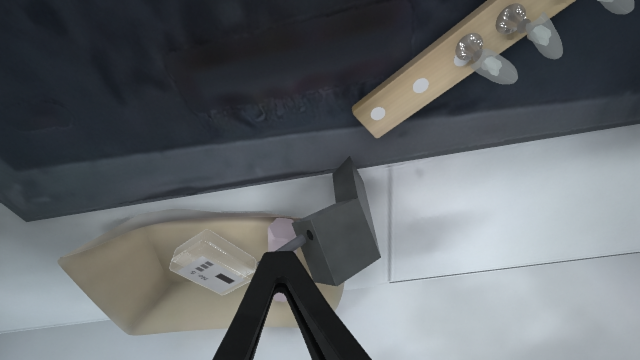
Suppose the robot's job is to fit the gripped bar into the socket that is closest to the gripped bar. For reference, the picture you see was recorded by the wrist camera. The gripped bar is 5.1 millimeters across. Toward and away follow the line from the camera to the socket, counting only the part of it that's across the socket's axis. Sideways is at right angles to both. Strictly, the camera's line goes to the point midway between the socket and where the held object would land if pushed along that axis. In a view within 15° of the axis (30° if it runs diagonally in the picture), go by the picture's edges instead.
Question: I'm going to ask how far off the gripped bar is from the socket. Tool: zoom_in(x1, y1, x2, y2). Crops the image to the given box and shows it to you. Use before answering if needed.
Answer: zoom_in(240, 180, 340, 280)
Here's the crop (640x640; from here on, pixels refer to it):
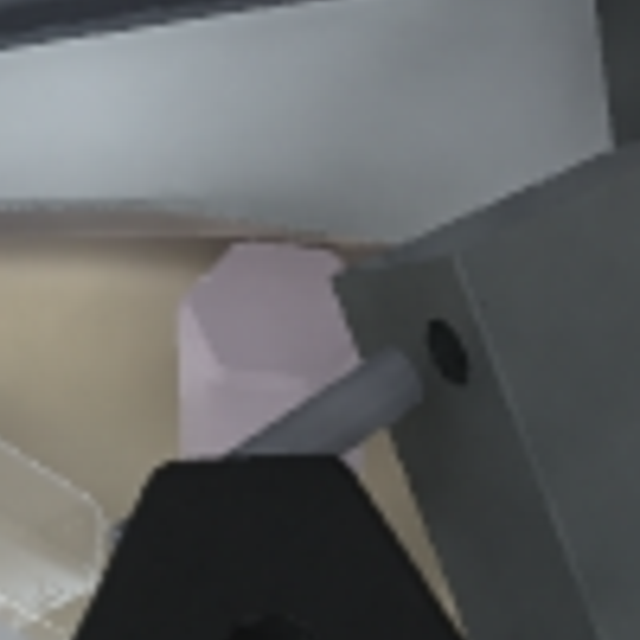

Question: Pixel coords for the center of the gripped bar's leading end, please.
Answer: [404, 374]

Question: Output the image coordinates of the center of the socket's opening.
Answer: [447, 352]

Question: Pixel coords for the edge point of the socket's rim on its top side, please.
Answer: [431, 318]

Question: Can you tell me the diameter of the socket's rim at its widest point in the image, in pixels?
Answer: 75 px

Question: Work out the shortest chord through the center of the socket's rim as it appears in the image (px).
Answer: 34 px

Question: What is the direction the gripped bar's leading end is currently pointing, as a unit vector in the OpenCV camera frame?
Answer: [0.72, -0.39, 0.57]

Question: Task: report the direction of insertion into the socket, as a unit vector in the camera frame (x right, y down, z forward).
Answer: [0.78, -0.30, 0.55]

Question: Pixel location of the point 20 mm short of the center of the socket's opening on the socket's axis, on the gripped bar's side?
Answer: [230, 461]

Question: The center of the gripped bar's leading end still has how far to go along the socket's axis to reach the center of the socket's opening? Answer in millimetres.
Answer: 2.1 mm

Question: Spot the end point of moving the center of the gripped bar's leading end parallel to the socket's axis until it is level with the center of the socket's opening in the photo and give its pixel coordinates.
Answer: [425, 363]

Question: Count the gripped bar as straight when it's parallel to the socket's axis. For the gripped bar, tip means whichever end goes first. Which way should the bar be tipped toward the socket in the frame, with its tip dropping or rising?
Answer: dropping

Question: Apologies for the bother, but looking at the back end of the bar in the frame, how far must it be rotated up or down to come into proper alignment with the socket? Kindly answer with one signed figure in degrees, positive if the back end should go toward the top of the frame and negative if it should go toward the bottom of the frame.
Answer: +7°

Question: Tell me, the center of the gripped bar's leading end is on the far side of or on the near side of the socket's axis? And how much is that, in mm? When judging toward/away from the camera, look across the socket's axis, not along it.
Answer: far side, 4.3 mm

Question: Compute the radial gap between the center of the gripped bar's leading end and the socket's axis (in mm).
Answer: 4.3 mm
